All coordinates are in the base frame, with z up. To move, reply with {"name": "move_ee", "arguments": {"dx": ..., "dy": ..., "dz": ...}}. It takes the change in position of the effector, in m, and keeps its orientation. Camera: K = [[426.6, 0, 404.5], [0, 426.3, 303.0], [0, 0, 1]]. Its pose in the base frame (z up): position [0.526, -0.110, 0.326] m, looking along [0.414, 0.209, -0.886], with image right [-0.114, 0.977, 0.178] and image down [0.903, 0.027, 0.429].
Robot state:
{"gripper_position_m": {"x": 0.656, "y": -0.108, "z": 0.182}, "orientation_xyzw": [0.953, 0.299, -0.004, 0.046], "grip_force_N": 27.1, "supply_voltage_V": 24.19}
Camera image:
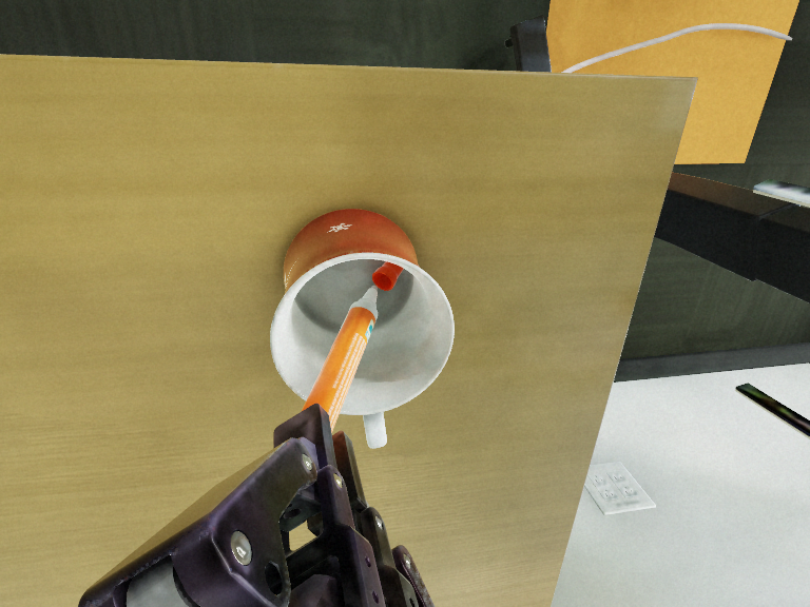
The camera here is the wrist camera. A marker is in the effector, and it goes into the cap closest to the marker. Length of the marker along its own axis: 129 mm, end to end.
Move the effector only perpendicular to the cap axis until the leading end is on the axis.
{"name": "move_ee", "arguments": {"dx": -0.002, "dy": 0.002, "dz": 0.002}}
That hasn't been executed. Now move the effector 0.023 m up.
{"name": "move_ee", "arguments": {"dx": 0.000, "dy": 0.000, "dz": 0.023}}
